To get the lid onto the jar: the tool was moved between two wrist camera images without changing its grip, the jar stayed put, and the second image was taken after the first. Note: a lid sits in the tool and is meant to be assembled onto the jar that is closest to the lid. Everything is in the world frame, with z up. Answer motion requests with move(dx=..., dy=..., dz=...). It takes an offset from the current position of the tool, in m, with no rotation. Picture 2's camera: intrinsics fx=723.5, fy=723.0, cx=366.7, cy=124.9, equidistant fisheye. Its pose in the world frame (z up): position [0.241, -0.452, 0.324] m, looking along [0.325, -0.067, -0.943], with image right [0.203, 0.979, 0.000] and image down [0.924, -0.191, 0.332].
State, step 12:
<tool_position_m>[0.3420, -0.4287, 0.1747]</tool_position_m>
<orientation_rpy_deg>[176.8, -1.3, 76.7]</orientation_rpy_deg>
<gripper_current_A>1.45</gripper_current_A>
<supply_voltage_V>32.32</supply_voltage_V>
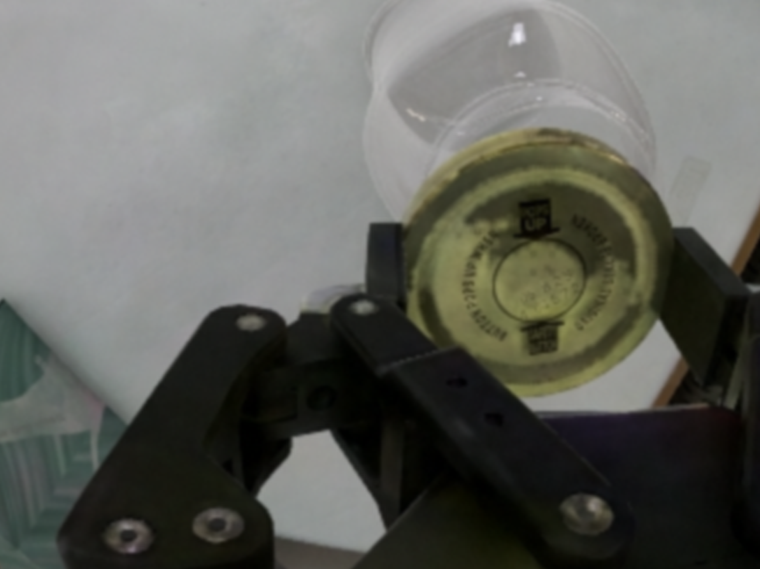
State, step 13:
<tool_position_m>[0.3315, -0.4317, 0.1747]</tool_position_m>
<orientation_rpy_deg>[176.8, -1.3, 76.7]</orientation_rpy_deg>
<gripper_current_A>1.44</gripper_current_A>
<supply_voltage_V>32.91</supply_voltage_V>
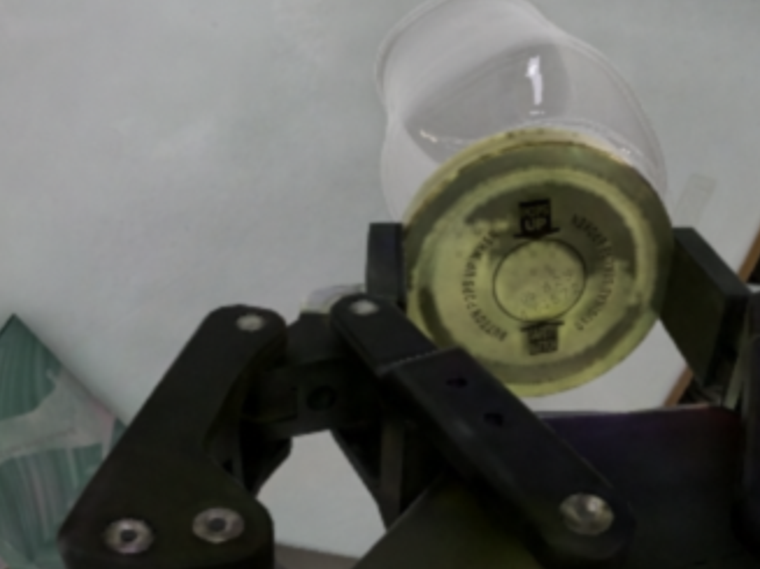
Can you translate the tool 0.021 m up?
move(dx=0.0000, dy=0.0000, dz=0.0210)

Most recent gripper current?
1.44 A

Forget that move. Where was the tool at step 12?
[0.3420, -0.4287, 0.1747]

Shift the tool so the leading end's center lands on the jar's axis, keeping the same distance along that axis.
move(dx=0.0035, dy=0.0099, dz=0.0000)
